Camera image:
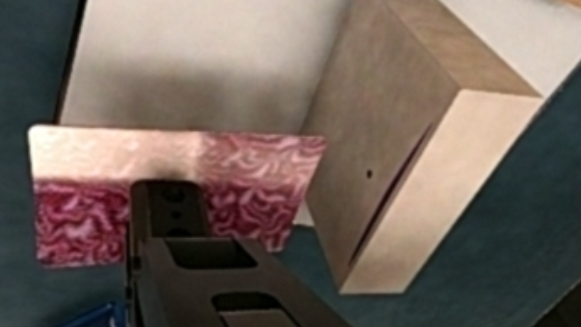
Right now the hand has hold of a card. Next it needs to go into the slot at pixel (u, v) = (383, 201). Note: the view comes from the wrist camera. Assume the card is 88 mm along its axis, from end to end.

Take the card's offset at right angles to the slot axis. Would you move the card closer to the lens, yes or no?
Yes
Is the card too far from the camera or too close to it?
Too far from the camera, by 19.5 mm.
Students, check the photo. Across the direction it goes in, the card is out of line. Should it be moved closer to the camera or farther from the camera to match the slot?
Closer
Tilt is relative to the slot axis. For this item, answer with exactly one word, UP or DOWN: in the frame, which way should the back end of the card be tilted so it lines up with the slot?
UP
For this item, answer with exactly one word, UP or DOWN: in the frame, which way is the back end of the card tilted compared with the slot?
DOWN
